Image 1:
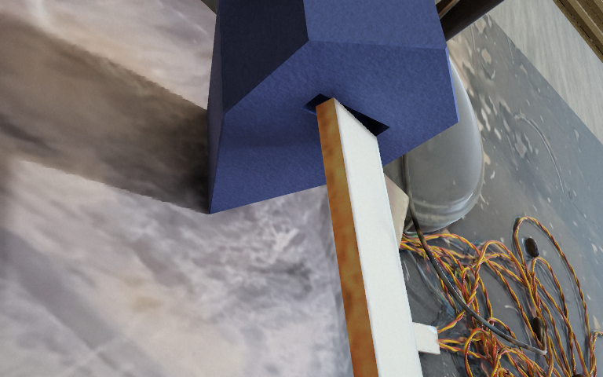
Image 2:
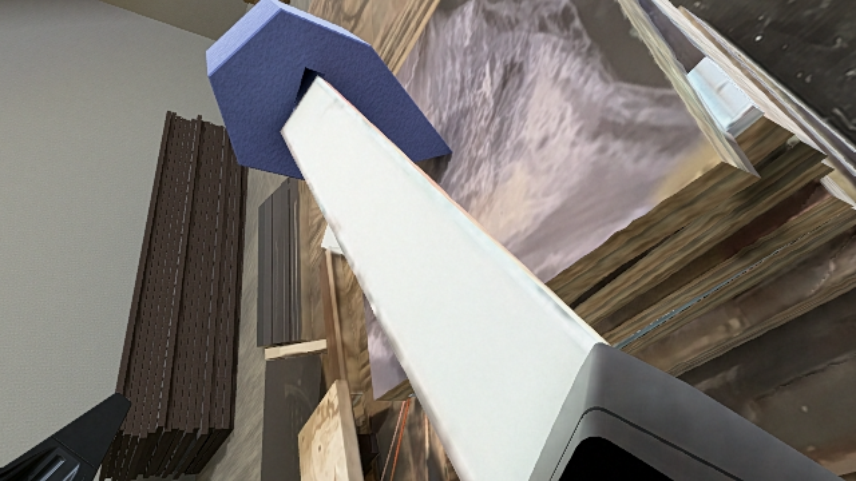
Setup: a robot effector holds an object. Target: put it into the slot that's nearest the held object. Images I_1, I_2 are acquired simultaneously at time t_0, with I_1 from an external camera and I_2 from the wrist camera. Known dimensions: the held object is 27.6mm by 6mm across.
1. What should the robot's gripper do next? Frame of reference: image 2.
Roll the object 17 degrees counterclockwise, as seen from its rear end. Then slide it straight in.
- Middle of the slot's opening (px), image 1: (347, 118)
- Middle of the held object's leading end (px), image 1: (347, 122)
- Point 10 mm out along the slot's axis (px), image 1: (351, 146)
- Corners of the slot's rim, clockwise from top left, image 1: (300, 108), (319, 93), (390, 127), (370, 139)
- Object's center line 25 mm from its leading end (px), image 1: (360, 197)
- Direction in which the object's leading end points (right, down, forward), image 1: [-0.11, -0.89, 0.45]
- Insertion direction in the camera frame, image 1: [-0.09, -0.87, 0.48]
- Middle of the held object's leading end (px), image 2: (304, 107)
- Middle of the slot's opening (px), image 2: (304, 106)
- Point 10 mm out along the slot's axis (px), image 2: (308, 113)
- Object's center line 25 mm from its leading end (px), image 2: (317, 125)
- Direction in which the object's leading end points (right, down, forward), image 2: [-0.40, -0.48, 0.78]
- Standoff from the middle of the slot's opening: 1.6 mm
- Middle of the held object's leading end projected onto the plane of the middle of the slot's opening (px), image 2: (303, 106)
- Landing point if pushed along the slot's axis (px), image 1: (346, 117)

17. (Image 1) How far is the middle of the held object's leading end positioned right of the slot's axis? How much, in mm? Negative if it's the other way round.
0.0
